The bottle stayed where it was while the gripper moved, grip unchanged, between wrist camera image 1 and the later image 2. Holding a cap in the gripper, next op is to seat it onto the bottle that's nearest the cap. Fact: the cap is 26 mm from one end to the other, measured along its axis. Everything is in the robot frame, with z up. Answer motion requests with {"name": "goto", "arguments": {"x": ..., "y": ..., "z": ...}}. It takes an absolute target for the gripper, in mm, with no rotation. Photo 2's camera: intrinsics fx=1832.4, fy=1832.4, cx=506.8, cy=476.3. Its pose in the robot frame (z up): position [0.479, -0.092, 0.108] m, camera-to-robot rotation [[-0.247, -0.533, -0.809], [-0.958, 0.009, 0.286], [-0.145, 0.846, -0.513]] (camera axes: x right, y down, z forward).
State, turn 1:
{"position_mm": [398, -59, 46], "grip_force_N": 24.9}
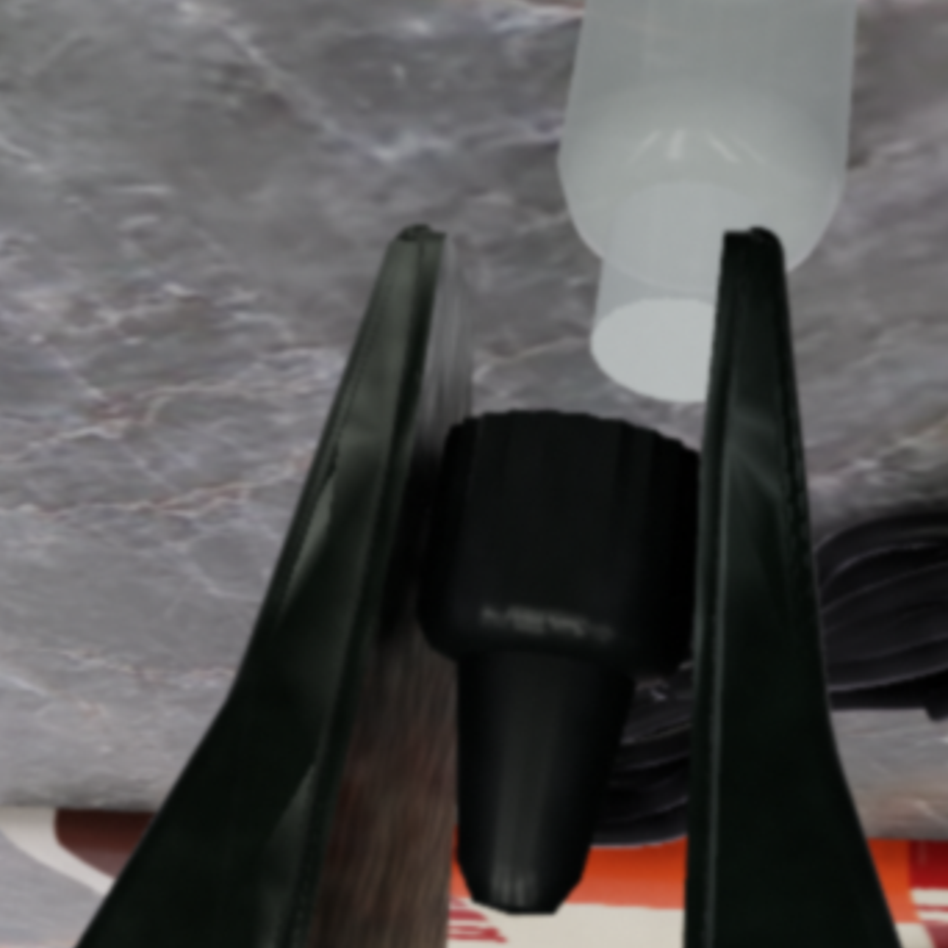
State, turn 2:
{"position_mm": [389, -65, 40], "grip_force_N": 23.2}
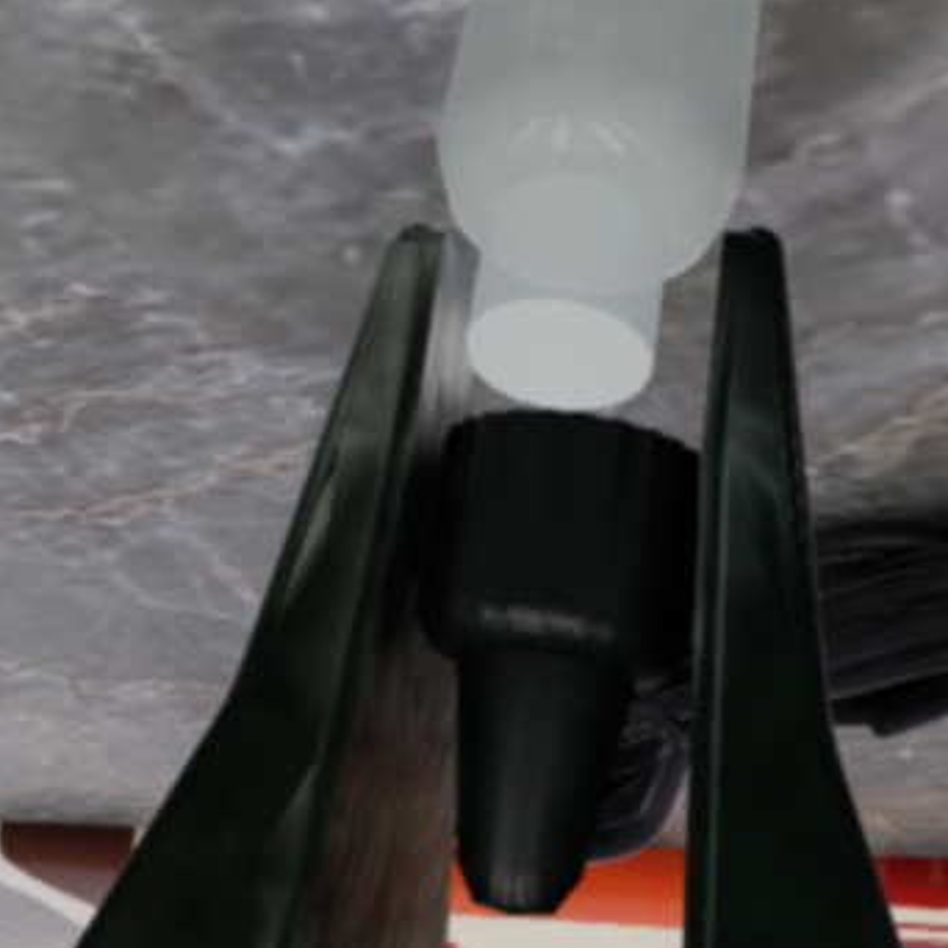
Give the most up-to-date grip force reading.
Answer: 23.2 N
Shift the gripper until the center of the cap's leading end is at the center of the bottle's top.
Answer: {"name": "goto", "arguments": {"x": 386, "y": -62, "z": 31}}
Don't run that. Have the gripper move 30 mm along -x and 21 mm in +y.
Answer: {"name": "goto", "arguments": {"x": 359, "y": -44, "z": 40}}
